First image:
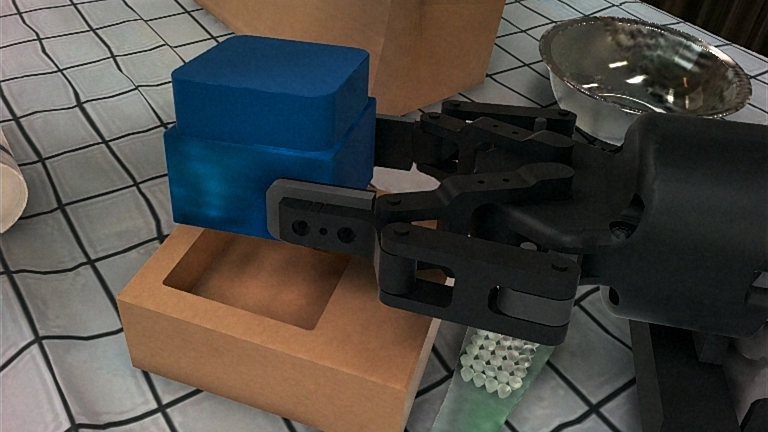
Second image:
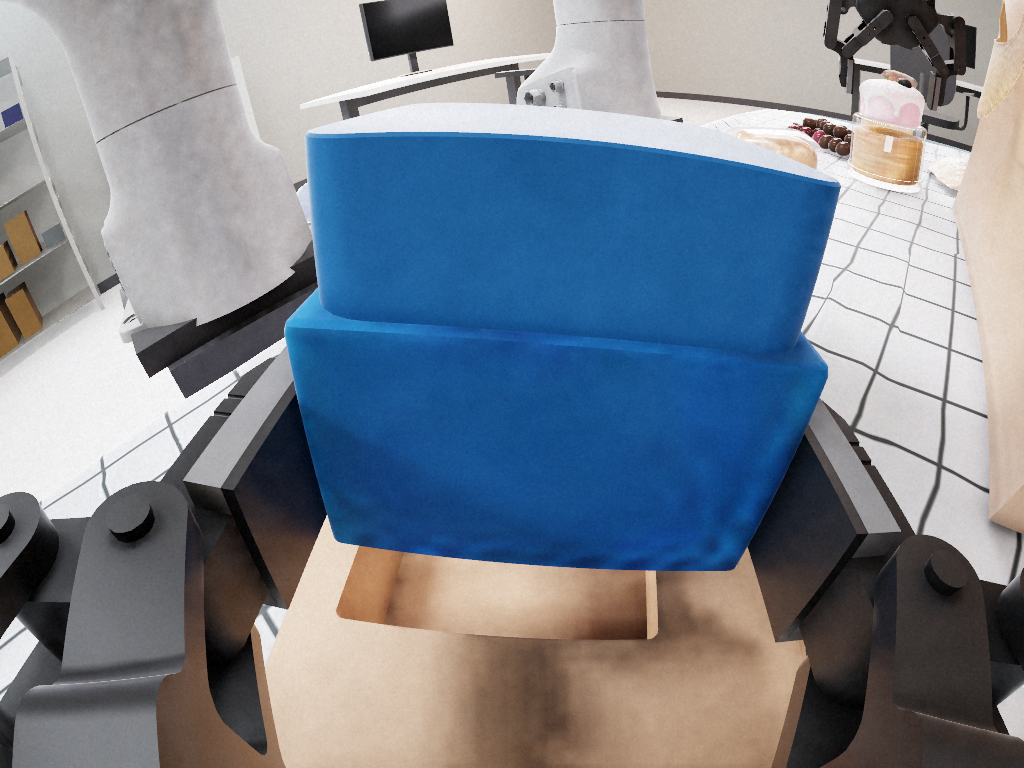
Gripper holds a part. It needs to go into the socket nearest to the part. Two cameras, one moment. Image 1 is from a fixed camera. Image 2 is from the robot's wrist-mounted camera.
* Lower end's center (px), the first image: (280,197)
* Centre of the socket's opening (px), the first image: (270,253)
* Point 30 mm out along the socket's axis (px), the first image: (268,198)
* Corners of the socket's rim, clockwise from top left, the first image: (236,189), (367,226), (312,331), (160,284)
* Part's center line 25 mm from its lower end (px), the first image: (278,141)
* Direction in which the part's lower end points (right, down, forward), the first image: [-0.05, 0.87, 0.50]
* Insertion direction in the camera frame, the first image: [-0.09, 0.75, 0.65]
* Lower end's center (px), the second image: (542,432)
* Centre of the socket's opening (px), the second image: (506,504)
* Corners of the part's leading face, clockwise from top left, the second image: (416,340), (671,360), (738,571), (330,542)
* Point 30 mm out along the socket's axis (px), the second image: (484,404)
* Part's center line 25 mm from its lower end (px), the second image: (554,314)
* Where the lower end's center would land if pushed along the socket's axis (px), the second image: (552,505)
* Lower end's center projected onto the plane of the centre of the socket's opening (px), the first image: (281,238)

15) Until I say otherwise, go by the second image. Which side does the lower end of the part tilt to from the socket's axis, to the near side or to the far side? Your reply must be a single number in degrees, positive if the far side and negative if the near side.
-2.8

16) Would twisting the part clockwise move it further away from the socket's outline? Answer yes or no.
No

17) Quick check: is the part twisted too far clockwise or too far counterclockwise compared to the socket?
counterclockwise

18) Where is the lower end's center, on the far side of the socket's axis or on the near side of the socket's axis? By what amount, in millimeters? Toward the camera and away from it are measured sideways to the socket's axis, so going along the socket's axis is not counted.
Near side, 3 mm

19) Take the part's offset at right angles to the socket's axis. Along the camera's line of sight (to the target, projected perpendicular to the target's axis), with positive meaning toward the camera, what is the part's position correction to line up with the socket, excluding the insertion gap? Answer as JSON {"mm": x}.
{"mm": -3}

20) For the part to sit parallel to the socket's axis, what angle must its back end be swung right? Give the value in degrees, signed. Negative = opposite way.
-10.9

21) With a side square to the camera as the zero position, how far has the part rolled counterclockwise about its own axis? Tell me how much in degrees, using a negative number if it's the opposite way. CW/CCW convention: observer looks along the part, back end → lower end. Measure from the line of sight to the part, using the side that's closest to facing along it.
2.8
